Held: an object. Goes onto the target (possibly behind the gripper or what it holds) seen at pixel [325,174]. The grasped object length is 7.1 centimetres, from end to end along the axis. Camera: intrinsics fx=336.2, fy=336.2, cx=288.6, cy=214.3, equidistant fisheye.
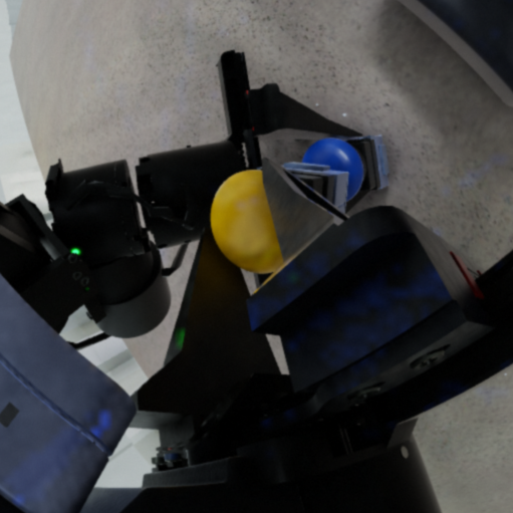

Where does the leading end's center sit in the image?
[312, 200]
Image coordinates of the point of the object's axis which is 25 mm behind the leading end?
[293, 208]
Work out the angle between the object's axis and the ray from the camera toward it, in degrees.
23
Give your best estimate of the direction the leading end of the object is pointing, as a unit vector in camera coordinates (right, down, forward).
[0.43, -0.18, 0.89]
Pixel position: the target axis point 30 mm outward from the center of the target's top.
[300, 181]
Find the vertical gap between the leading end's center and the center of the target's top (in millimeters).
16
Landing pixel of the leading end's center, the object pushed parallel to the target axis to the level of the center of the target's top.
[324, 195]
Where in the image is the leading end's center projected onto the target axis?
[312, 177]
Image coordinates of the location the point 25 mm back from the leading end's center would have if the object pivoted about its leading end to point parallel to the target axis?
[289, 211]
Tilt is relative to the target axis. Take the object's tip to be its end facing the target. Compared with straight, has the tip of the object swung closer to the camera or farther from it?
farther
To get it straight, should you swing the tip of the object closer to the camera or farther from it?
closer
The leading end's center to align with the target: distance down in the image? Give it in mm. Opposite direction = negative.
-12
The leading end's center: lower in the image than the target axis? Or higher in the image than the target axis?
Lower
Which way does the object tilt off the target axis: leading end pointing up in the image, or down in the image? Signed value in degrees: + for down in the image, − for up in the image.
1
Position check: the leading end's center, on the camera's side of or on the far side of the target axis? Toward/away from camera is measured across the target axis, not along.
Far side
